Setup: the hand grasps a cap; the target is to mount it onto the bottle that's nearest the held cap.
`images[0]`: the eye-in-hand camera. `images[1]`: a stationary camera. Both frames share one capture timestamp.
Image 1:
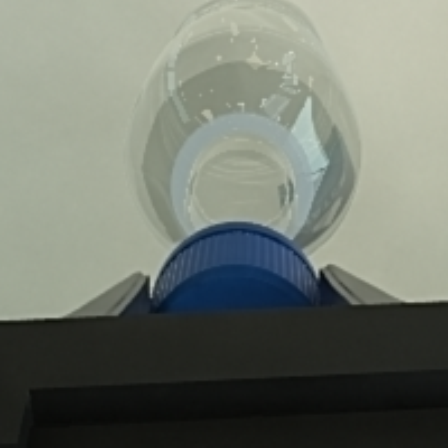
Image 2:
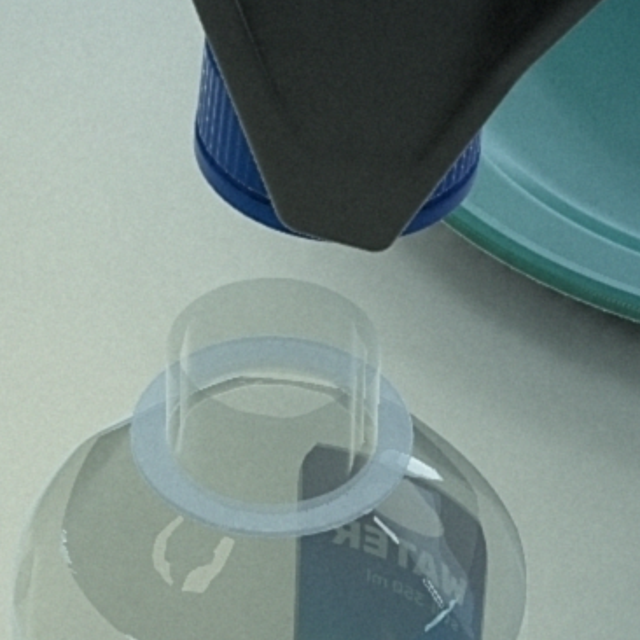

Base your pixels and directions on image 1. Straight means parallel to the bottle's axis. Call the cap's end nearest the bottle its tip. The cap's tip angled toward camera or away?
toward

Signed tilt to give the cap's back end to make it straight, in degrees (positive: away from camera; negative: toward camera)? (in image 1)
-4°

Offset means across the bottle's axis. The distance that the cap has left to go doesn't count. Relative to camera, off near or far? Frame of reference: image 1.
Far
